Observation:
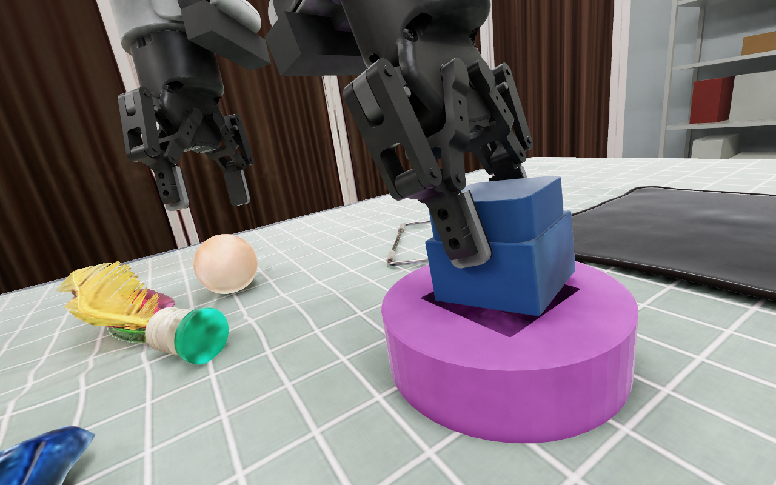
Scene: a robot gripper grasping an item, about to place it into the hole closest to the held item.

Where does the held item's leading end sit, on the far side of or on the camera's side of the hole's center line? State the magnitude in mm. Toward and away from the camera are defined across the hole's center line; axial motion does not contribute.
4.6 mm to the far side
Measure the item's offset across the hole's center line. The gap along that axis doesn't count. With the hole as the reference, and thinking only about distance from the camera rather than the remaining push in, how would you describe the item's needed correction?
Closer to the camera
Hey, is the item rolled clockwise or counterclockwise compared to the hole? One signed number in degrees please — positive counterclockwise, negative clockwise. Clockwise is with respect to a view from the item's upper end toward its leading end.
13
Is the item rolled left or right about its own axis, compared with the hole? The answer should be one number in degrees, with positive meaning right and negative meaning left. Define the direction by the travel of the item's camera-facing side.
13
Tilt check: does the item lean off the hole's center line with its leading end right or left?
right
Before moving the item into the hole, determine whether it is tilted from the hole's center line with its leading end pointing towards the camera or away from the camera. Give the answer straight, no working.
towards
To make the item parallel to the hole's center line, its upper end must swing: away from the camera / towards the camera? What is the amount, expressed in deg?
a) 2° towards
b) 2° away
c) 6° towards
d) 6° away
a
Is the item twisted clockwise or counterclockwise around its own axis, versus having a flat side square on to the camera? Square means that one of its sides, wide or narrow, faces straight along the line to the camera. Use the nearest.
clockwise
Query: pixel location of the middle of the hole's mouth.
[497, 293]
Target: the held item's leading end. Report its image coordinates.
[505, 285]
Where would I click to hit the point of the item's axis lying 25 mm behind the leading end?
[500, 246]
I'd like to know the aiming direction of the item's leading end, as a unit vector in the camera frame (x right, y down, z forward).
[0.20, 0.95, 0.25]
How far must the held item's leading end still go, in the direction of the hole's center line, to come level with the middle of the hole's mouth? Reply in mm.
3.3 mm
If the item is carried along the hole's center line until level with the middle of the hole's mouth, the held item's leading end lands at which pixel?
[505, 290]
